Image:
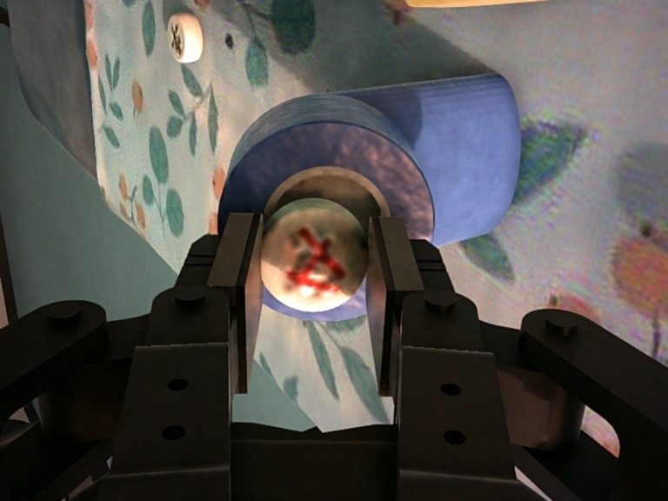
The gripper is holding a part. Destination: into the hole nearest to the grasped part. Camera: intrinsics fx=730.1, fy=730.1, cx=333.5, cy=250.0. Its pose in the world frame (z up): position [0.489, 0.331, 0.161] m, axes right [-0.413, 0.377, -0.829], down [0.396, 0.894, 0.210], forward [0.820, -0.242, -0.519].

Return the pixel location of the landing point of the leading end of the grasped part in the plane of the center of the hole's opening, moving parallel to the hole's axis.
(312, 242)
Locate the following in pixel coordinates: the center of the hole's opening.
(326, 228)
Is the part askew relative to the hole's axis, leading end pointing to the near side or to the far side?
Far side
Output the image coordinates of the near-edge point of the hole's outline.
(323, 174)
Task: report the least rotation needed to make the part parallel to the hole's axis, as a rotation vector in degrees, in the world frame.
[-3, 2, -6]
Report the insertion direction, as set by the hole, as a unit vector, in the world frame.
[0.60, -0.61, -0.52]
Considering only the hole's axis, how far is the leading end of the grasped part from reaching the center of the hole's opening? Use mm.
3 mm
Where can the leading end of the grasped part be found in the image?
(313, 247)
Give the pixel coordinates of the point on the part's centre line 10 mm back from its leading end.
(313, 262)
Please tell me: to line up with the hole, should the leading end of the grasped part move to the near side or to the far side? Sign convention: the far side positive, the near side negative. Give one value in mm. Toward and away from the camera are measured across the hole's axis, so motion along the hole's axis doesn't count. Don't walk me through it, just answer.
-3
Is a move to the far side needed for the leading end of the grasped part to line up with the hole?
No
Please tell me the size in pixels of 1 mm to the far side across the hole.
4.0
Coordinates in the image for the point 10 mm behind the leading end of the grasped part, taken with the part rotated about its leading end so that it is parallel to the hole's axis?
(313, 266)
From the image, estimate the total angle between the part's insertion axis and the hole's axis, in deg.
7
